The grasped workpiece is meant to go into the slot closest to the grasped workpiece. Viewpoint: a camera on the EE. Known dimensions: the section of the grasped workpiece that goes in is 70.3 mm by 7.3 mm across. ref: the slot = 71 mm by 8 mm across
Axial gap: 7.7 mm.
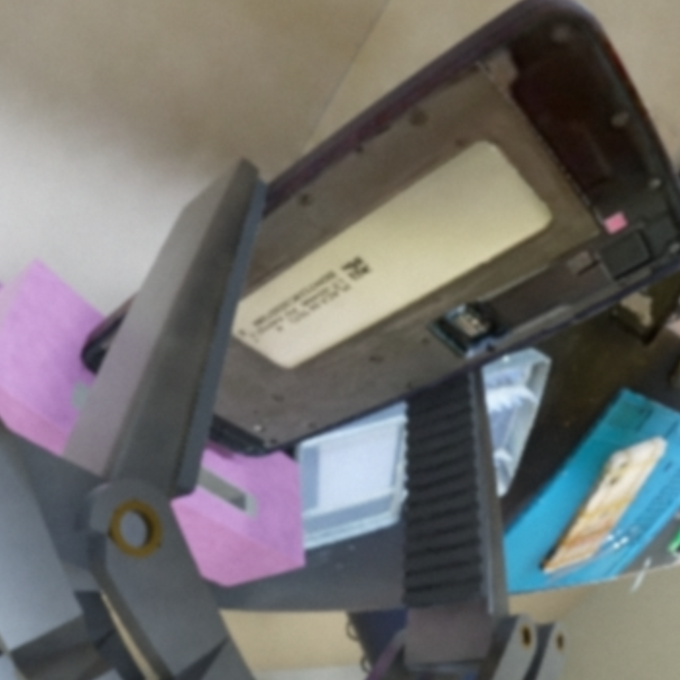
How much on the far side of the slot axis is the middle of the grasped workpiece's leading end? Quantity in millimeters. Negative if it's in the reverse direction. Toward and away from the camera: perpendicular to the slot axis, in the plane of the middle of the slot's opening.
-0.6
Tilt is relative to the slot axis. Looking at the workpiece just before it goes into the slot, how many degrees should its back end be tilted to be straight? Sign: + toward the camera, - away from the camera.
-13°
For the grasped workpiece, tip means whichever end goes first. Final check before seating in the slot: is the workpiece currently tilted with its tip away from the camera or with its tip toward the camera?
It is tilted with its tip 13° away from the camera.
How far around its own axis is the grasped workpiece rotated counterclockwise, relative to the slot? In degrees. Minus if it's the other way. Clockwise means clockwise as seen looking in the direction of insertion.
0
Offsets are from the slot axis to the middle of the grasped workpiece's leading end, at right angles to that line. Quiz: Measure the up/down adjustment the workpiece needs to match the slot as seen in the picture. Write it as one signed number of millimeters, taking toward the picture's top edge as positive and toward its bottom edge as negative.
-15.5 mm
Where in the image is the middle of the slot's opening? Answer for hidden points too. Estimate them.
(174, 459)
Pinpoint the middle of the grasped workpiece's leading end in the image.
(169, 408)
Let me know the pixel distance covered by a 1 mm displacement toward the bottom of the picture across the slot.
3.1
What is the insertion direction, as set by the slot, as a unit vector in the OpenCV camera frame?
[-0.84, 0.46, 0.29]
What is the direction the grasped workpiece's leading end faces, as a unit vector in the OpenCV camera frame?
[-0.74, 0.45, 0.51]
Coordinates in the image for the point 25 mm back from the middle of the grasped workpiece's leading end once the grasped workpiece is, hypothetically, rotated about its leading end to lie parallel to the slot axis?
(229, 377)
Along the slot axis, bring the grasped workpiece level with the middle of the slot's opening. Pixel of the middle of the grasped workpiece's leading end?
(152, 416)
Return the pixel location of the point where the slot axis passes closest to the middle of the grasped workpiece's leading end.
(191, 452)
